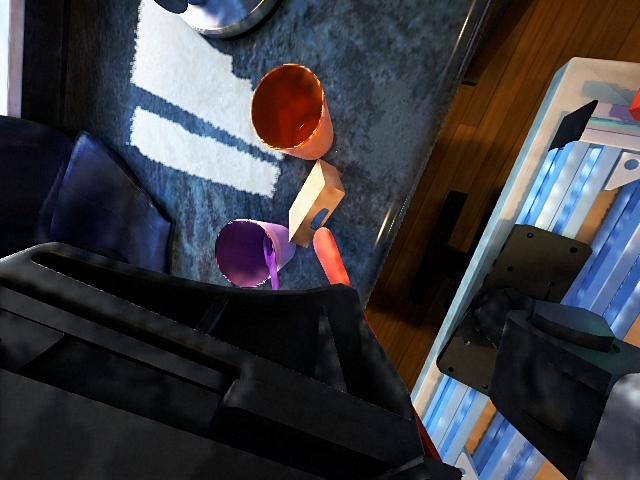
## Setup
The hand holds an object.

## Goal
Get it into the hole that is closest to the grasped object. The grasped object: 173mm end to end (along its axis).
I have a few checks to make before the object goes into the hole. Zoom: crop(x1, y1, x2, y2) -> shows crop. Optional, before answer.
crop(260, 180, 390, 310)
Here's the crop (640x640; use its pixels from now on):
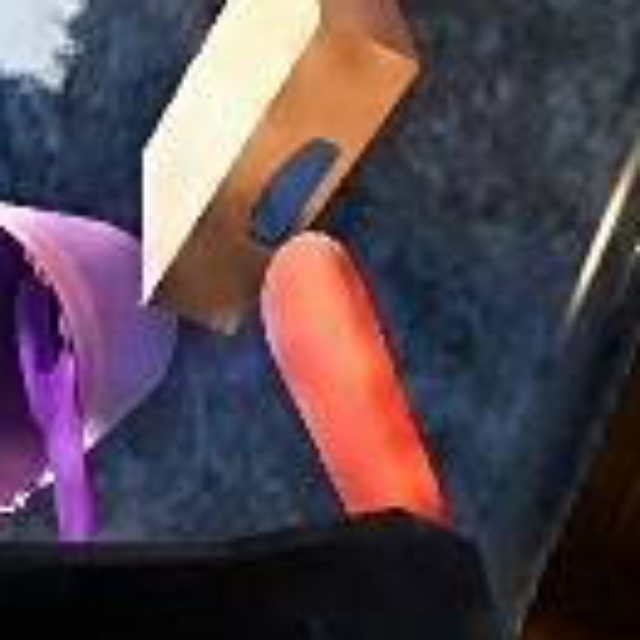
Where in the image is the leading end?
(288,261)
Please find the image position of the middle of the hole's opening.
(287,192)
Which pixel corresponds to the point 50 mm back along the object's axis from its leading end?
(370,445)
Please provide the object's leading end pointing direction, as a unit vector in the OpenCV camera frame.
[-0.24, -0.56, 0.79]
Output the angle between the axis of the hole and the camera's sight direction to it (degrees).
37°
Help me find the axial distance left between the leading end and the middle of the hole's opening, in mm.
20.1 mm
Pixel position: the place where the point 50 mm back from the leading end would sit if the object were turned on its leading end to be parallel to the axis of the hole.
(321,478)
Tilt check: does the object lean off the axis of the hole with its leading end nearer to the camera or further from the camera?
further
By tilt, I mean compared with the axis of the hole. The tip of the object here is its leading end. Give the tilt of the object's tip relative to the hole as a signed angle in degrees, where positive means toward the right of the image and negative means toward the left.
-9°
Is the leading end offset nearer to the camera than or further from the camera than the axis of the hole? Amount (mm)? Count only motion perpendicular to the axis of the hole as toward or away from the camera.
further, 0.6 mm
